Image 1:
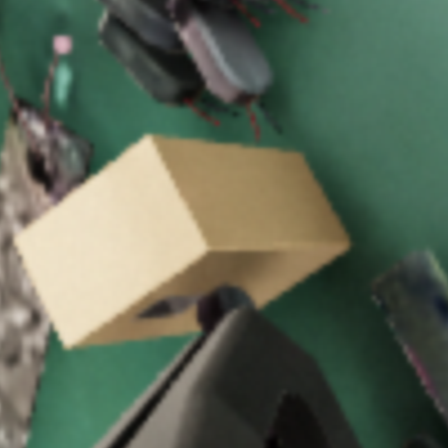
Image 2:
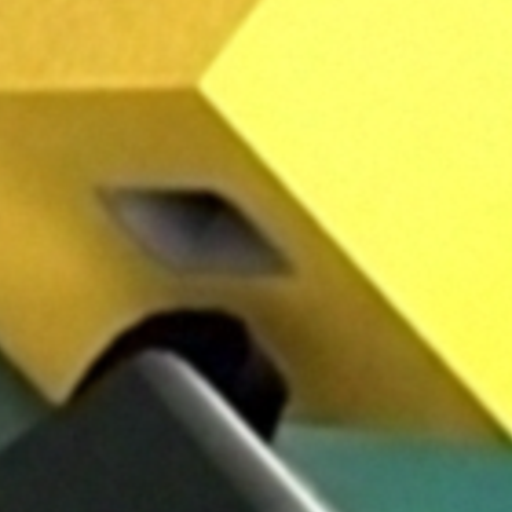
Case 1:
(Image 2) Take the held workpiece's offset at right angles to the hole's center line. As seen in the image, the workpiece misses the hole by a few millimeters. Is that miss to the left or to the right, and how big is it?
To the right, 4 mm
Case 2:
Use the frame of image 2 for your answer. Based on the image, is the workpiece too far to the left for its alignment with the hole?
No
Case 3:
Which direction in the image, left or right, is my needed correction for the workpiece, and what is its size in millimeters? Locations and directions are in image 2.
Left, 4 mm
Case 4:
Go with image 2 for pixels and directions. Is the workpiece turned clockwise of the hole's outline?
Yes.
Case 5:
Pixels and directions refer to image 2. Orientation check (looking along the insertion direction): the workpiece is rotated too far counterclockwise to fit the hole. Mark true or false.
False
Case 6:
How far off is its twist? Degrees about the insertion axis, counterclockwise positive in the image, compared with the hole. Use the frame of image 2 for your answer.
-7
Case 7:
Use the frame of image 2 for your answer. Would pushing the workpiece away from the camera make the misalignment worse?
Yes
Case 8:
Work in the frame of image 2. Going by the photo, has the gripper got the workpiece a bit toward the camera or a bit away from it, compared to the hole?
A bit away from the camera, 5 mm.
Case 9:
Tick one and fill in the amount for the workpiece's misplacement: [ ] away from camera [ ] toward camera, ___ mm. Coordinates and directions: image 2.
Away from camera, 5 mm
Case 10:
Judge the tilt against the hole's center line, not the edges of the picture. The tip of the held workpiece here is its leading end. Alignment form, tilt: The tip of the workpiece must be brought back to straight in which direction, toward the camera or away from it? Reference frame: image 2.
The tip must be brought back 2° toward the camera.
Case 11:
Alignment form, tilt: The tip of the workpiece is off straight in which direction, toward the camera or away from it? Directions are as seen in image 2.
The tip is off straight by 2° away from the camera.
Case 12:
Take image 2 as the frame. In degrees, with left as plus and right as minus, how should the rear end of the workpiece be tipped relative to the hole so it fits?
+3°
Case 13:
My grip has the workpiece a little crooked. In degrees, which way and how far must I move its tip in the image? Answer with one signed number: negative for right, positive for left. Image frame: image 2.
-3°
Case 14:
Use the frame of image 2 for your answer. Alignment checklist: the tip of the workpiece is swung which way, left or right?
left
